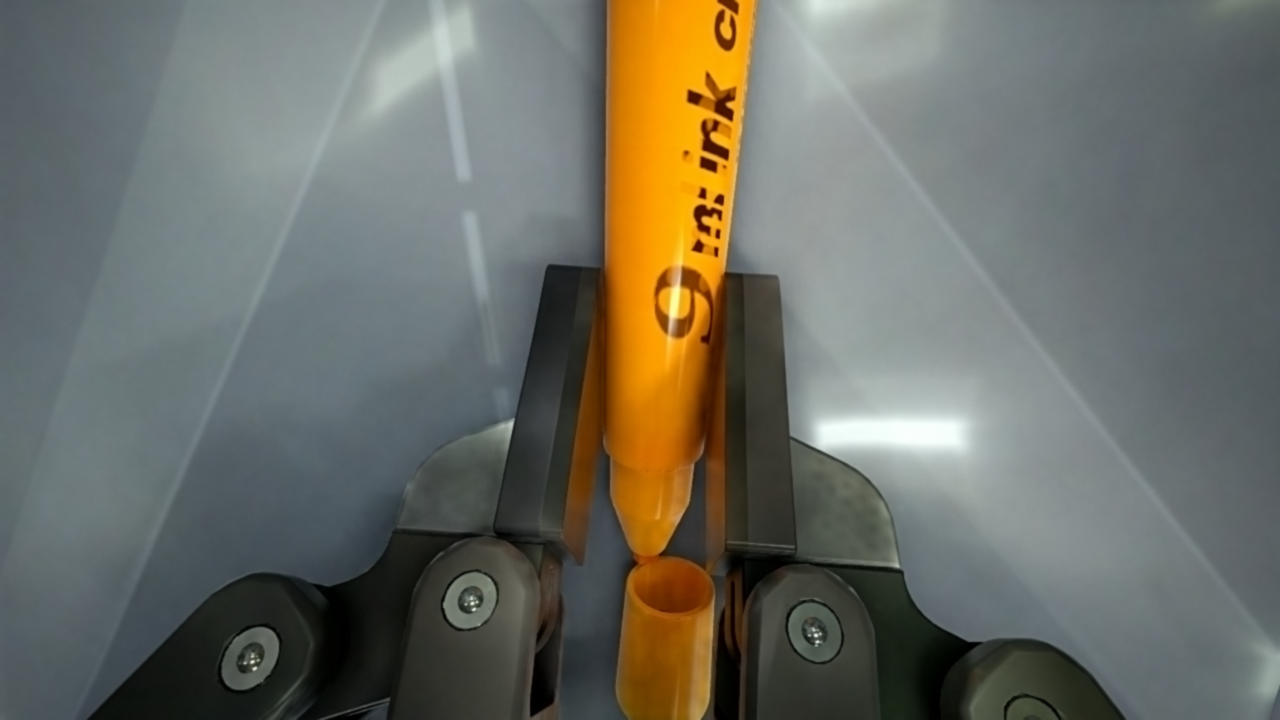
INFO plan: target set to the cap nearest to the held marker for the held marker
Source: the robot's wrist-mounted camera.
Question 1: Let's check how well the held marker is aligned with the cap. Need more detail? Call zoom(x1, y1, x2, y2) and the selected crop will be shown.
zoom(490, 410, 770, 690)
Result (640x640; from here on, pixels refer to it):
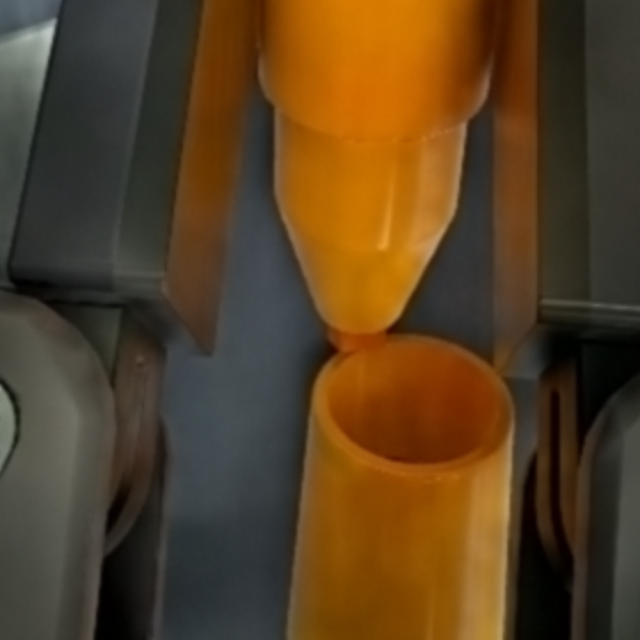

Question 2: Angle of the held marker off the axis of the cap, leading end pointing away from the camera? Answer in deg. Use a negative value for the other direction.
+5

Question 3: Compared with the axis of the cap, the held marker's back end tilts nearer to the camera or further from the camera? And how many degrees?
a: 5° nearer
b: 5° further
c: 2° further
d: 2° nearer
a

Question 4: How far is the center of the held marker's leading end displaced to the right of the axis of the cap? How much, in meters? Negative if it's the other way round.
-0.004

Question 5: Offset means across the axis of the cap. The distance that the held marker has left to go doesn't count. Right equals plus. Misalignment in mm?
-4 mm

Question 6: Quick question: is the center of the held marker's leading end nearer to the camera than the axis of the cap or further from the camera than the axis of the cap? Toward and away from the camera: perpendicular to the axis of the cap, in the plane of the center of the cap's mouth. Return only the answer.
Further

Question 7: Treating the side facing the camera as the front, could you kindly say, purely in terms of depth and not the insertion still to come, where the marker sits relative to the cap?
Behind it

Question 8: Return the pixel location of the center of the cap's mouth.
(412, 398)

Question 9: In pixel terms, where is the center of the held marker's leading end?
(361, 349)

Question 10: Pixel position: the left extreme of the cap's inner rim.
(326, 390)

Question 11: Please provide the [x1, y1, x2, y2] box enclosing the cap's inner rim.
[327, 341, 499, 464]

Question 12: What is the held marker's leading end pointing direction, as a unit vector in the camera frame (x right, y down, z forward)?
[-0.05, 0.92, 0.38]

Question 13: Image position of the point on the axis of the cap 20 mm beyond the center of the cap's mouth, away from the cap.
(430, 176)

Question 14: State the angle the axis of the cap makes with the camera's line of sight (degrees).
50°

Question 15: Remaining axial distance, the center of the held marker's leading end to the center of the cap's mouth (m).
0.002 m

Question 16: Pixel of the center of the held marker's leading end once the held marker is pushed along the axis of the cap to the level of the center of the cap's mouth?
(360, 365)
